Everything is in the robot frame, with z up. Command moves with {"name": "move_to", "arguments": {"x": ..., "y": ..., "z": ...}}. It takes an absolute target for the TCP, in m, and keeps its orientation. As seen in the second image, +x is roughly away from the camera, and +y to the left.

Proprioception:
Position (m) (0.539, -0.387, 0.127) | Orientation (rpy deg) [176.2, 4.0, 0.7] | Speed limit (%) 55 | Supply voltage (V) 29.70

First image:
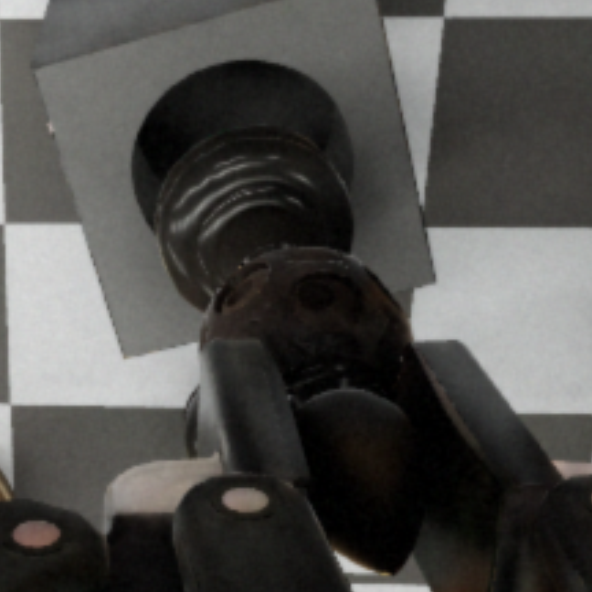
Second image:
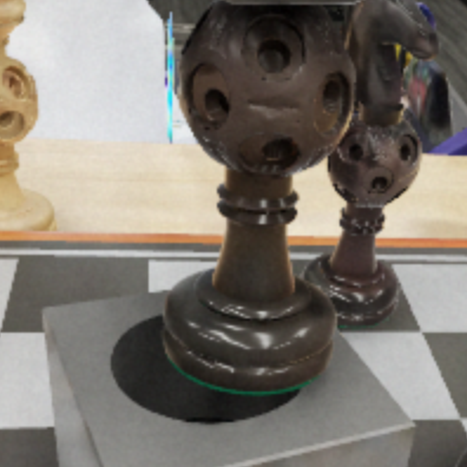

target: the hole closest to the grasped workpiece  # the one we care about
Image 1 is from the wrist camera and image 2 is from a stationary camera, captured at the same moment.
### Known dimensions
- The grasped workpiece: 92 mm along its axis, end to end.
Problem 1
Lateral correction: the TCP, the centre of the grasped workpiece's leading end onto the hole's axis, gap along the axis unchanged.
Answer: {"name": "move_to", "arguments": {"x": 0.538, "y": -0.381, "z": 0.127}}
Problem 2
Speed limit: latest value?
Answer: 55%
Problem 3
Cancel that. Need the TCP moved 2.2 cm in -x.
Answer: {"name": "move_to", "arguments": {"x": 0.517, "y": -0.387, "z": 0.127}}
